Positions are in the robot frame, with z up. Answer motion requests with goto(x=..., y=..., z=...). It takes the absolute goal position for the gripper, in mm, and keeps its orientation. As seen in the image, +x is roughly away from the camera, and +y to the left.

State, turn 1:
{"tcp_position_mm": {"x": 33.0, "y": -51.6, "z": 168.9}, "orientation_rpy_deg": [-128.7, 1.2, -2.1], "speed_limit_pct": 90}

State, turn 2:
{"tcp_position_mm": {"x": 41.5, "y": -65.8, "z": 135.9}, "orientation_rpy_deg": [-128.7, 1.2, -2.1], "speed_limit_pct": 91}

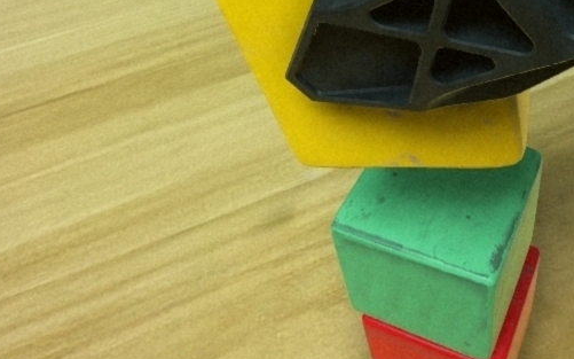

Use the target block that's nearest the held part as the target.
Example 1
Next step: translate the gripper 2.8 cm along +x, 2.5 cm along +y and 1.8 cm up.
goto(x=69.5, y=-40.8, z=153.9)
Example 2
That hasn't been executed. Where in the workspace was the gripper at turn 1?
{"x": 33.0, "y": -51.6, "z": 168.9}
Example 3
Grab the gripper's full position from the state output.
{"x": 41.5, "y": -65.8, "z": 135.9}
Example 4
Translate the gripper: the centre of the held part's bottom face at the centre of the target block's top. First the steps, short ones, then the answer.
Now at {"x": 41.5, "y": -65.8, "z": 135.9}
Move by {"x": 4.9, "y": -1.4, "z": -34.6}
x: 41.5 + 4.9 = 46.4
y: -65.8 - 1.4 = -67.2
z: 135.9 - 34.6 = 101.3
=> goto(x=46.4, y=-67.2, z=101.3)
